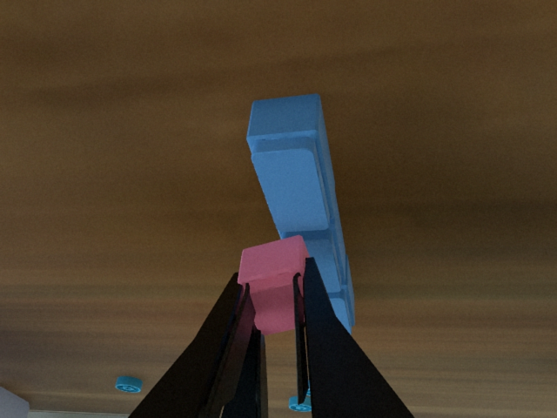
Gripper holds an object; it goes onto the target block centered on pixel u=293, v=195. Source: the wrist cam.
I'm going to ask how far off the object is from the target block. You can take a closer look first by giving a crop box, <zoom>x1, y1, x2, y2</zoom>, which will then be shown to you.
<zoom>170, 40, 480, 350</zoom>
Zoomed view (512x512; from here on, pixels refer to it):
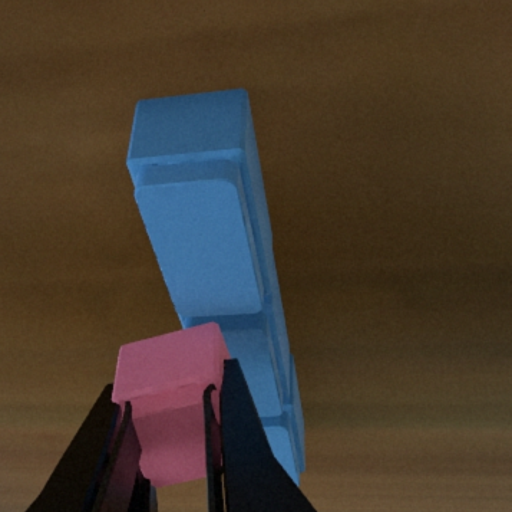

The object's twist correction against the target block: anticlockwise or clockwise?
The twist correction is clockwise.

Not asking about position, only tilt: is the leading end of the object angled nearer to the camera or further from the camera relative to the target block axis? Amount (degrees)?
21° further

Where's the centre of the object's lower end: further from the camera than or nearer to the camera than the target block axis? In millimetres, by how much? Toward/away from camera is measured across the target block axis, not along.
25 mm further

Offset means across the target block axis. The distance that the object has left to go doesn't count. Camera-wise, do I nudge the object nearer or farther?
nearer

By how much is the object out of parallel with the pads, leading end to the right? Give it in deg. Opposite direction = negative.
0

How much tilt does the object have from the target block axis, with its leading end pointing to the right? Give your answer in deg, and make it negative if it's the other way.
-2
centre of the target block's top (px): [203, 256]
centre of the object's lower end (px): [183, 372]
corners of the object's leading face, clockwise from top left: [118, 345], [216, 319], [246, 398], [152, 420]
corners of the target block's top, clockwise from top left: [129, 188], [236, 178], [265, 314], [177, 318]
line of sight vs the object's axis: 38°
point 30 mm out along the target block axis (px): [192, 406]
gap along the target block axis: 9 mm
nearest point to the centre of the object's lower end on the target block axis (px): [200, 299]
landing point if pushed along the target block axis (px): [186, 332]
